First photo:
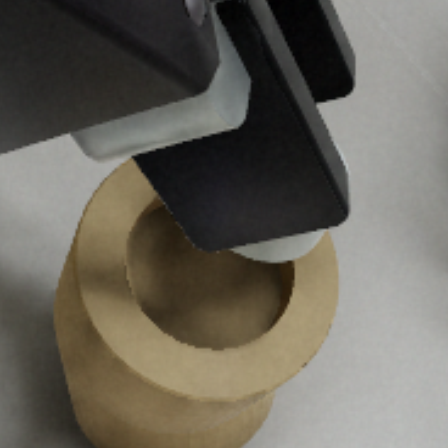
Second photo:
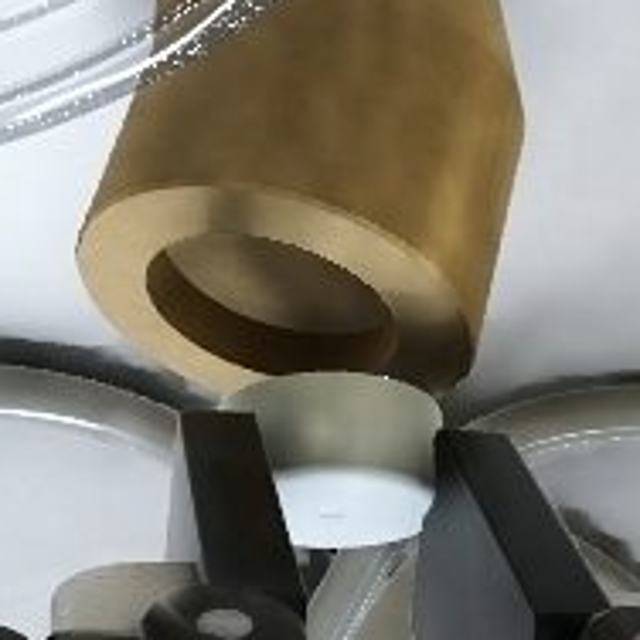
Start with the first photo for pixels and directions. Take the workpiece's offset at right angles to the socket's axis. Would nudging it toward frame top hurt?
Yes

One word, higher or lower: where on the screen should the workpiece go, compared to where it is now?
lower

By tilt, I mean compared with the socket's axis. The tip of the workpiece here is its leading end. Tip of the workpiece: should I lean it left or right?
Right.

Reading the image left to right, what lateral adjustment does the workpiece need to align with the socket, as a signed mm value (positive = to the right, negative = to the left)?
-4.4 mm

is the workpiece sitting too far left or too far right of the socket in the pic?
too far right

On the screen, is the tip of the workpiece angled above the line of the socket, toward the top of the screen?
No

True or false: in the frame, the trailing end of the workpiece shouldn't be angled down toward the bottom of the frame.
False
